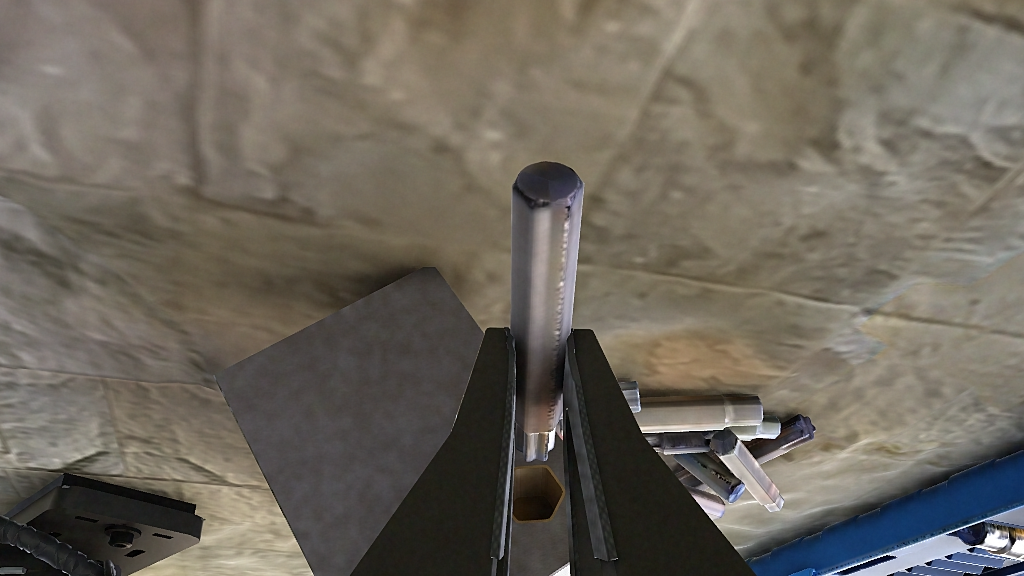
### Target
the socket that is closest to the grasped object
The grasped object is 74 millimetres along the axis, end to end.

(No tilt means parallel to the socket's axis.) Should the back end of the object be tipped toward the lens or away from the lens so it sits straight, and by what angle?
Toward the lens, 9°
